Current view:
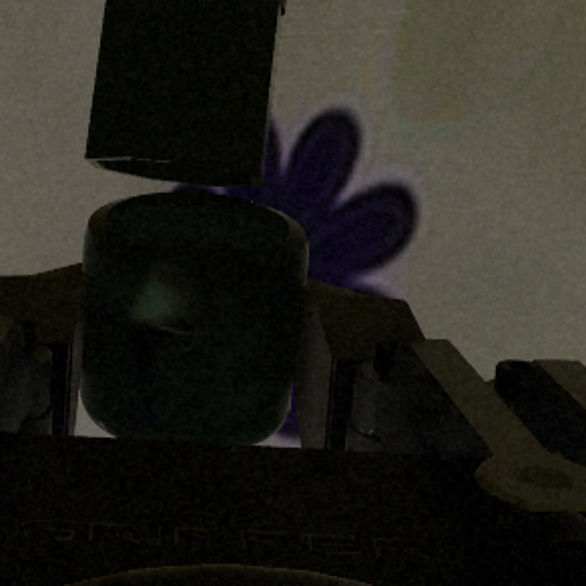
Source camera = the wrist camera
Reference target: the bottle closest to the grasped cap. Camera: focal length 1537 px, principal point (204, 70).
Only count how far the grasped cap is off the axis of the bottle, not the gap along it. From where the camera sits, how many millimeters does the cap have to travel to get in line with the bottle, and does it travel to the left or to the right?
4.0 mm, to the left
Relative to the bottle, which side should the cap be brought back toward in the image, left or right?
Left
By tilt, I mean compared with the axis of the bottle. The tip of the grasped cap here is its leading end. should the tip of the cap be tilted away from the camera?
yes
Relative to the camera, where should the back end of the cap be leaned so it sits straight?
Toward the camera
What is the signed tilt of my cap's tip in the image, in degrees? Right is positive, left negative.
-3°
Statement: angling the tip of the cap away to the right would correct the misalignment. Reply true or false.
true
